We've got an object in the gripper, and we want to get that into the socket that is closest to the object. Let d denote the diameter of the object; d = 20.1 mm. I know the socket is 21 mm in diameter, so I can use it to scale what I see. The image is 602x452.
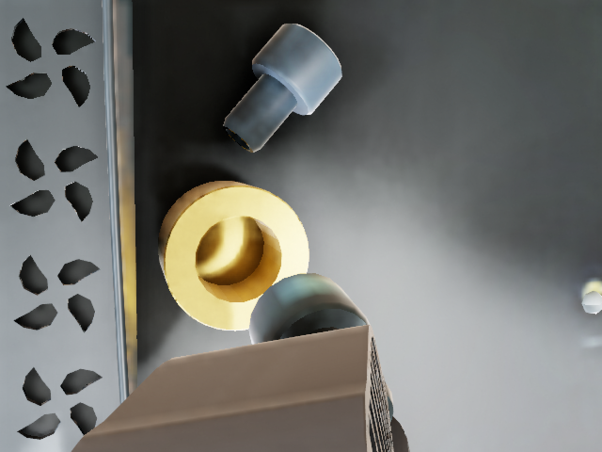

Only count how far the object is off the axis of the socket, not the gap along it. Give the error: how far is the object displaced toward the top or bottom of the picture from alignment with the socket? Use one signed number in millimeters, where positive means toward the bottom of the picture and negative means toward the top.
+6 mm
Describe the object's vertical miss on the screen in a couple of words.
Too far down
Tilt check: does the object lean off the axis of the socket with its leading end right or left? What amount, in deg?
Left, 1°
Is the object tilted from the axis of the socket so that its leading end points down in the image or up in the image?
Up
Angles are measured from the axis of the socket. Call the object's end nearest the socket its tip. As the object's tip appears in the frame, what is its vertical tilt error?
Tip tilted up
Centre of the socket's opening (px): (239, 259)
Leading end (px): (298, 318)
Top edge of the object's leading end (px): (302, 270)
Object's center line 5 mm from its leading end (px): (306, 331)
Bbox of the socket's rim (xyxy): [195, 215, 281, 302]
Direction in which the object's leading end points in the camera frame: [-0.31, -0.33, 0.89]
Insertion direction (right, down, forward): [-0.30, -0.13, 0.95]
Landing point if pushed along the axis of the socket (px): (262, 284)
